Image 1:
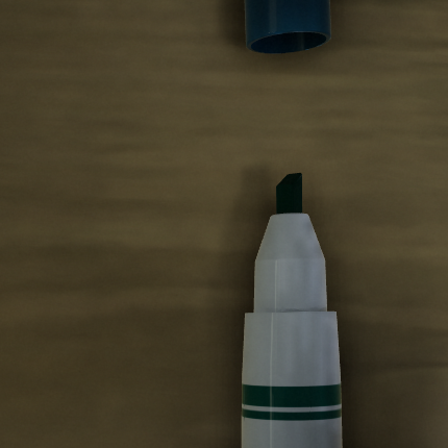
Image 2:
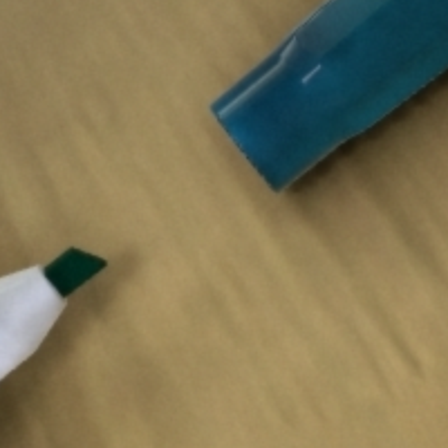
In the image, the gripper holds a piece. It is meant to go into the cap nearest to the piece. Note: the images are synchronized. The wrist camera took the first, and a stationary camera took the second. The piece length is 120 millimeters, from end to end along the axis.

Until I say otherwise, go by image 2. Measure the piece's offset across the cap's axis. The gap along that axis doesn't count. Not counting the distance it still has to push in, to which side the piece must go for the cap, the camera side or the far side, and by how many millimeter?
To the far side, 0.8 mm.

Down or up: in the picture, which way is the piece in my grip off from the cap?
up

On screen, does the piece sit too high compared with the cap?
Yes

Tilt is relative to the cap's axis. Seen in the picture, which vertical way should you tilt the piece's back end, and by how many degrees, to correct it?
Down, 2°

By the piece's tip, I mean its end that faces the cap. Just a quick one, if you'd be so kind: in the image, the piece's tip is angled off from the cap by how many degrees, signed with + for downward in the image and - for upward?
+2°

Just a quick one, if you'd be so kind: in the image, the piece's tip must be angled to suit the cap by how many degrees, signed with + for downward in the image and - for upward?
-2°
